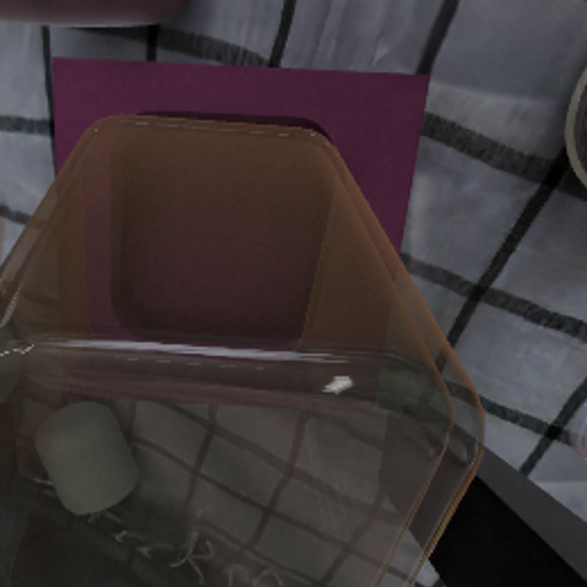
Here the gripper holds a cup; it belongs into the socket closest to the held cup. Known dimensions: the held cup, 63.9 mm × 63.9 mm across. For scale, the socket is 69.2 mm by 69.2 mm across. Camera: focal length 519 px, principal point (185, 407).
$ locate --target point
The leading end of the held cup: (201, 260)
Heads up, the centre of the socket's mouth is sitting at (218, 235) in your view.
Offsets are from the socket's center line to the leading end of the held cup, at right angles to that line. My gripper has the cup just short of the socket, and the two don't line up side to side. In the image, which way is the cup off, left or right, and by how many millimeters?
Left, 5.7 mm

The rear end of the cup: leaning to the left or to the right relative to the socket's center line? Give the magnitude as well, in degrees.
left, 1 degree

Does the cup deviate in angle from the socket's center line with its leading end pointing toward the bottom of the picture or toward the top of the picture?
up

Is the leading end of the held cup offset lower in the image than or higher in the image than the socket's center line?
lower

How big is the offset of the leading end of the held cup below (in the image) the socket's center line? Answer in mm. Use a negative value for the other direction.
5.7

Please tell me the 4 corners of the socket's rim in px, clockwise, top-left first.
(110, 107), (343, 119), (313, 348), (110, 337)

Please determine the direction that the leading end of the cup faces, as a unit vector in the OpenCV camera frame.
[0.03, -0.61, 0.79]

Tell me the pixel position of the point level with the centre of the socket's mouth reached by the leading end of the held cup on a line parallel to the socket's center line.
(200, 254)
